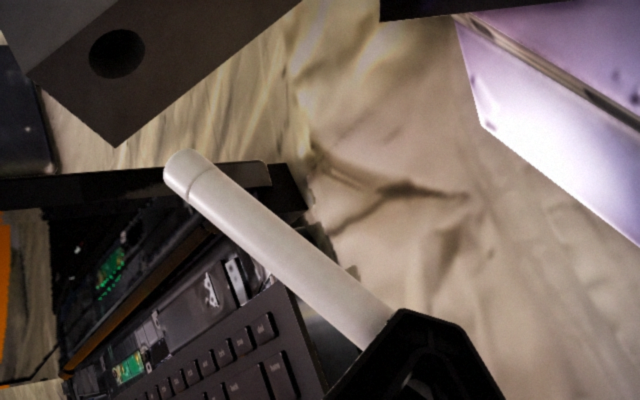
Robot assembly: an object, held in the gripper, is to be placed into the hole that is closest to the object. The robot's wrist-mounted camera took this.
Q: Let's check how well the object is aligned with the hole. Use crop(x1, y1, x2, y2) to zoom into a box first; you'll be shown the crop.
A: crop(0, 0, 380, 380)
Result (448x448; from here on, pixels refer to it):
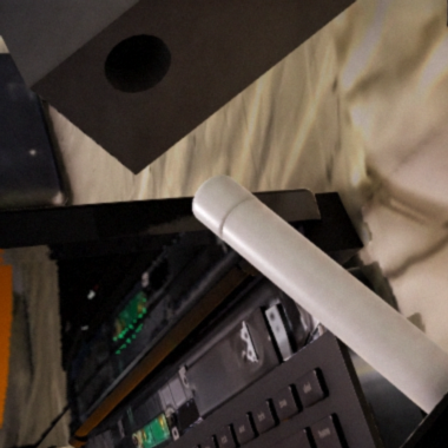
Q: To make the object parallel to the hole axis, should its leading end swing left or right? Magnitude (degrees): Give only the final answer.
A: 15.0° right
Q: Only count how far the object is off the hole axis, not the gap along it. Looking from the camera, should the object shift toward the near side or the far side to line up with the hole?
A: Near side
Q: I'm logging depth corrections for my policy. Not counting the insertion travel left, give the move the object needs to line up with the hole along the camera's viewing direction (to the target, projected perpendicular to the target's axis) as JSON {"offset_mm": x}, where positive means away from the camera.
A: {"offset_mm": -6.7}
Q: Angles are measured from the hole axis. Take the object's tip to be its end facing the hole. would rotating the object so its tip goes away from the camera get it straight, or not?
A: yes
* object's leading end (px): x=208, y=193
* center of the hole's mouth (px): x=138, y=64
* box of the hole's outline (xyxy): [104, 34, 170, 92]
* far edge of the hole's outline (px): x=152, y=87
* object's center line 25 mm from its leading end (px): x=296, y=265
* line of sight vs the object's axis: 56.8°
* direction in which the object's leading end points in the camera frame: [-0.73, -0.56, 0.39]
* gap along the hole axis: 3.56 cm
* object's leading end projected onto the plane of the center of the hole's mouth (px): x=143, y=89
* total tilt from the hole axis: 16.5°
